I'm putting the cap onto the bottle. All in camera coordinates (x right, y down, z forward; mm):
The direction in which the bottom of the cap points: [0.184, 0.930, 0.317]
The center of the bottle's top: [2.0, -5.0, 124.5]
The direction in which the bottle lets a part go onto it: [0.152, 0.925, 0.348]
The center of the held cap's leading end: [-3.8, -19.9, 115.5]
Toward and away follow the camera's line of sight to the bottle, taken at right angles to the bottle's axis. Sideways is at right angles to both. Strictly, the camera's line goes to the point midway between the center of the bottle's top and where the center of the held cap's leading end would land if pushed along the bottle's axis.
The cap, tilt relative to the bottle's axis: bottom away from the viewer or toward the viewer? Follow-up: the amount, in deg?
Toward, 2°
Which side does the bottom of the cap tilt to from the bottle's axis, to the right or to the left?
Right
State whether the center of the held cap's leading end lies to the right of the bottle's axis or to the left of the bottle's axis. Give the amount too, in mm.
Left, 3.3 mm
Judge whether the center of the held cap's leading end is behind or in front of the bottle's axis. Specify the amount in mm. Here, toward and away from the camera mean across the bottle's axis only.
In front, 3.0 mm
